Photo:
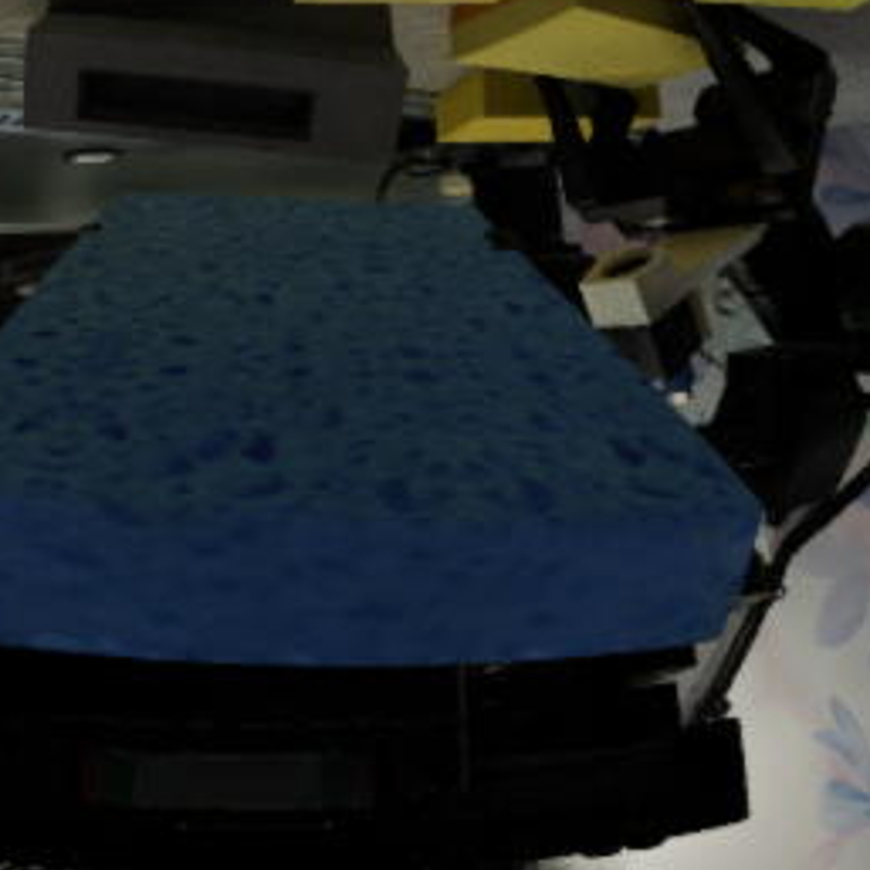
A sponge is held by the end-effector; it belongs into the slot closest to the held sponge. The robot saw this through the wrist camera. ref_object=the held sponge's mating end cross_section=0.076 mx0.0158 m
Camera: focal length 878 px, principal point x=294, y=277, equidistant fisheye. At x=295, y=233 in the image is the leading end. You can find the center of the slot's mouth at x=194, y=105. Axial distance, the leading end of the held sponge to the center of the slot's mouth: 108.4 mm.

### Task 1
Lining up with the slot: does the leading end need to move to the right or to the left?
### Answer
left

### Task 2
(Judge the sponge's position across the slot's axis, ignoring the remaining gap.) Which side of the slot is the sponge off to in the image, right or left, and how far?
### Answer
Right, 27.5 mm

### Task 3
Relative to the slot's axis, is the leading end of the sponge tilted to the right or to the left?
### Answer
right

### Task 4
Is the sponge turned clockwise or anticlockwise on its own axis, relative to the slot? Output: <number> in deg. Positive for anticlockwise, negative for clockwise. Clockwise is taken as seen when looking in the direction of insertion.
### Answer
5

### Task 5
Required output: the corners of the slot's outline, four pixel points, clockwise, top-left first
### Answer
x=77, y=68, x=317, y=92, x=309, y=143, x=75, y=120

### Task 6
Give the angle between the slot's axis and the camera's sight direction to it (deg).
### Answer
16°

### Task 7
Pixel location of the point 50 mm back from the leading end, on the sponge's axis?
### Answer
x=304, y=310

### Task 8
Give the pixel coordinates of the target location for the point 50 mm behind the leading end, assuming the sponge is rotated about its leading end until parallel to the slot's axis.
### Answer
x=310, y=362

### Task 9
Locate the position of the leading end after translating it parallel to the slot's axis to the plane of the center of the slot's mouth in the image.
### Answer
x=280, y=96

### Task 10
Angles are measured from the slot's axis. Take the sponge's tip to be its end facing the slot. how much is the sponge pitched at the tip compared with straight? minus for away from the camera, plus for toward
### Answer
-10°

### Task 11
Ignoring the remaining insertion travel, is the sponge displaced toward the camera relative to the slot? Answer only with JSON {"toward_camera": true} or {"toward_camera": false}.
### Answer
{"toward_camera": true}

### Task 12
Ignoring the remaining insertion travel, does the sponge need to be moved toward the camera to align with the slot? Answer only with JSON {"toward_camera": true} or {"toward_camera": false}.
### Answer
{"toward_camera": false}
